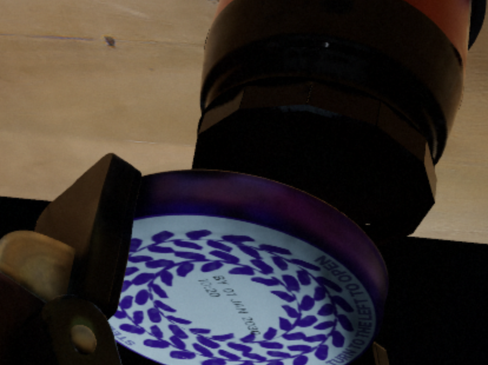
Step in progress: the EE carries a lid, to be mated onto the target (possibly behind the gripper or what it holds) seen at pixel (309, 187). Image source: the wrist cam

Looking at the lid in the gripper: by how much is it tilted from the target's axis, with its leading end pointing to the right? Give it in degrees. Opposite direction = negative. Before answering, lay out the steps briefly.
Leading end at (231, 272)
10 mm back along its center line: (223, 313)
If it were straight, that would be at (220, 315)
The difference has a component of 2.4 px to the right
At about 4.88 px/mm, that's 2.4 / 4.88 = 0.5 mm
Its tail end leans asin(0.5 / 10) = 3° that way, so its leading end points to the left
So: -3
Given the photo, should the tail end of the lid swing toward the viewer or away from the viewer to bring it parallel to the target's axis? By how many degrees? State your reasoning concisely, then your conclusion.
Leading end at (231, 272)
10 mm back along its center line: (223, 313)
If it were straight, that would be at (220, 315)
The difference has a component of 2.2 px toward the viewer
At about 1.98 px/mm, that's 2.2 / 1.98 = 1.1 mm
Its tail end leans asin(1.1 / 10) = 6° that way, so its leading end points away from the viewer
So: 6° away
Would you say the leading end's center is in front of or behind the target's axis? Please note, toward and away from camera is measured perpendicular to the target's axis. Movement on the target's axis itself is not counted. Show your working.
Leading end at (231, 272), target at (309, 187)
Gap along the axis ≈ 30.3 mm
Pushed straight on, it lands at (262, 161)
Its miss has a component of 14.0 px toward the viewer
Scale that way ≈ 2.35 px/mm
Offset = 14.0 / 2.35 = 6.0 mm
So: in front
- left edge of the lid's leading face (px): (76, 242)
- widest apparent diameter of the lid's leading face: 317 px
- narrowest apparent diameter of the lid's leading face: 174 px
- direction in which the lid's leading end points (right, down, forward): [0.11, -0.72, 0.68]
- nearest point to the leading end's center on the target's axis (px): (286, 298)
